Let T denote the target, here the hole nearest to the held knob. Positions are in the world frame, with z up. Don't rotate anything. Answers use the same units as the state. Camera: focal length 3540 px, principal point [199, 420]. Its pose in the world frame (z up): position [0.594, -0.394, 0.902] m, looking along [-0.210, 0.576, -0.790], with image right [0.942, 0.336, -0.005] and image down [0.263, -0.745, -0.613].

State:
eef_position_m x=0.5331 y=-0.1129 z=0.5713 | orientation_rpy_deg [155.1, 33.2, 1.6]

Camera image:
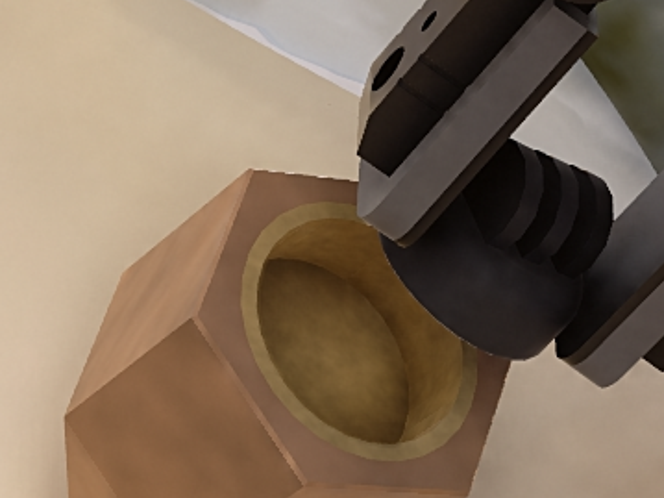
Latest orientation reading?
[155.1, 33.2, 1.6]
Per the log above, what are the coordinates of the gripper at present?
x=0.5331 y=-0.1129 z=0.5713
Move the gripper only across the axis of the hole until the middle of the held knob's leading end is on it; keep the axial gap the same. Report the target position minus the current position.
x=-0.0052 y=-0.0080 z=0.0034
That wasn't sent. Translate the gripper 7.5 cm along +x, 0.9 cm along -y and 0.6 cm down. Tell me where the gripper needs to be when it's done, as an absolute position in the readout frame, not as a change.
x=0.6081 y=-0.1219 z=0.5653
